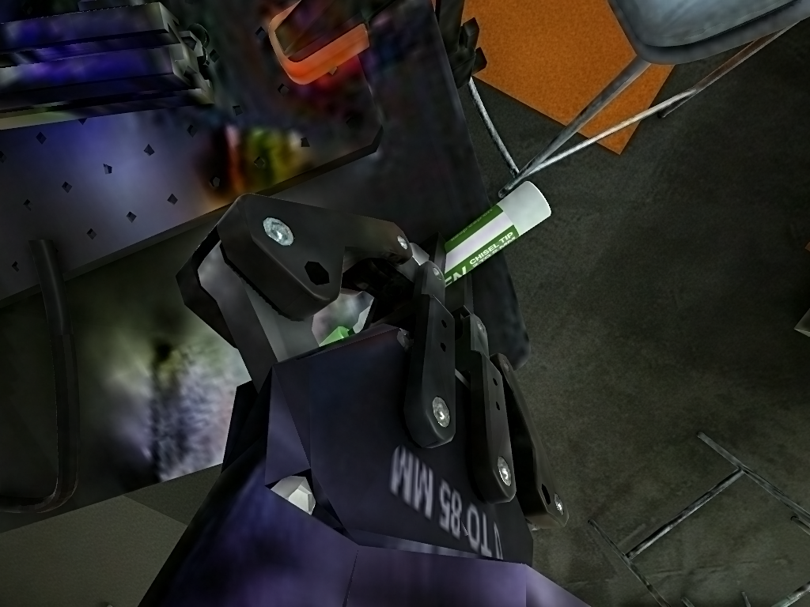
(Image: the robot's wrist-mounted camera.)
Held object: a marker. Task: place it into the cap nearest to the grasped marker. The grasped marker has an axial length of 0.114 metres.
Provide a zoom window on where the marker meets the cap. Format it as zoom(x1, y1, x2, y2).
zoom(300, 290, 400, 390)
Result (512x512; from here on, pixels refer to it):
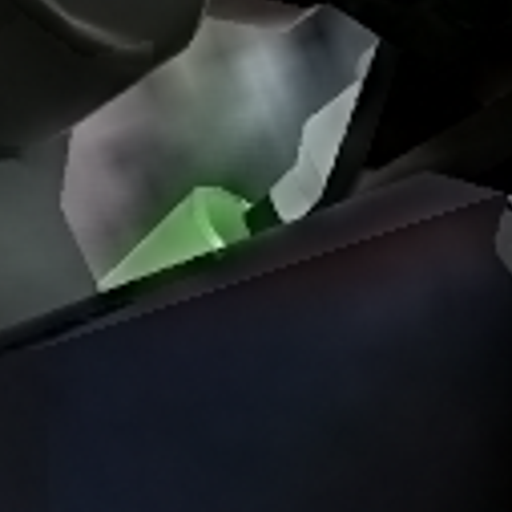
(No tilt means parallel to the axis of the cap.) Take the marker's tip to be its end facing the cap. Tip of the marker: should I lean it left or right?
Right.
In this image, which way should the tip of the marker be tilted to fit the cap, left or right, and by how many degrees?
Right, 8.5 degrees
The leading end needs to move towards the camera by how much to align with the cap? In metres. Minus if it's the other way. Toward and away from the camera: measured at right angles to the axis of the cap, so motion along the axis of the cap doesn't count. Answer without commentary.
-0.0051
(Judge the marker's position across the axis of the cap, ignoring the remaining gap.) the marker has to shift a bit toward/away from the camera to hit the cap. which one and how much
away, 5.1 mm
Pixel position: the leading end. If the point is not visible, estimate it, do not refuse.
(257, 230)
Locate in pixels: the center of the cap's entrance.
(253, 241)
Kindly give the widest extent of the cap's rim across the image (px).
121 px
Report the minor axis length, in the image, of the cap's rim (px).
45 px
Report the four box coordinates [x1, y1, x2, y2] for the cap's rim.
[206, 196, 298, 286]
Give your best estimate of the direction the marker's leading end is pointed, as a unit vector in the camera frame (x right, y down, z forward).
[-0.78, 0.56, 0.29]
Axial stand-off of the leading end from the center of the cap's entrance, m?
0.0033 m
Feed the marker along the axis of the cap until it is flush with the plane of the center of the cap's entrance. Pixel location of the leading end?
(237, 250)
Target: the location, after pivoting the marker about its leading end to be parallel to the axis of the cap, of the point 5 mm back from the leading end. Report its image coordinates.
(288, 198)
